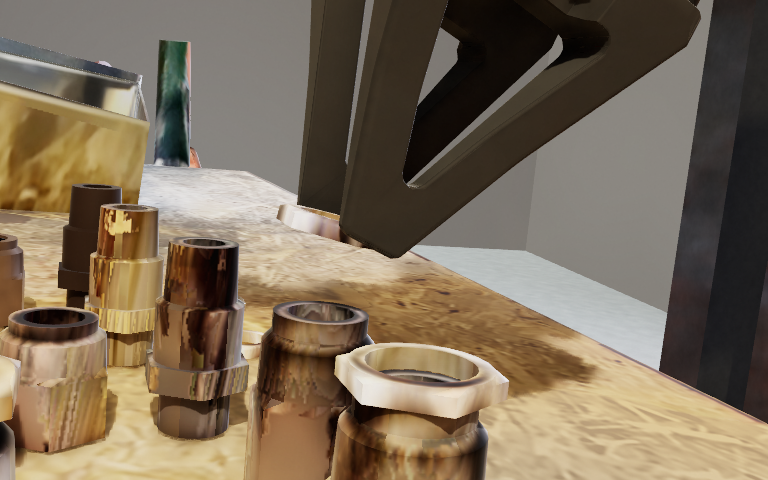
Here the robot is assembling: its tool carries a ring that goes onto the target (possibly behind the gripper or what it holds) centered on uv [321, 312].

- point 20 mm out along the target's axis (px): x=328, y=222
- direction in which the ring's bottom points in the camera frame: [-0.27, 0.96, 0.07]
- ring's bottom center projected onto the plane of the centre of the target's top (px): x=330, y=308
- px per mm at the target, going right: 4.5
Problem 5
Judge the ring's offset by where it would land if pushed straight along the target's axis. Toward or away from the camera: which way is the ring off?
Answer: Away from the camera
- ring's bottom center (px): x=337, y=236
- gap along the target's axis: 17 mm
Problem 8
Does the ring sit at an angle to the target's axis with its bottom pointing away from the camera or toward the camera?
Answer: toward
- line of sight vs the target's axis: 76.1°
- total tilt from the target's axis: 11.2°
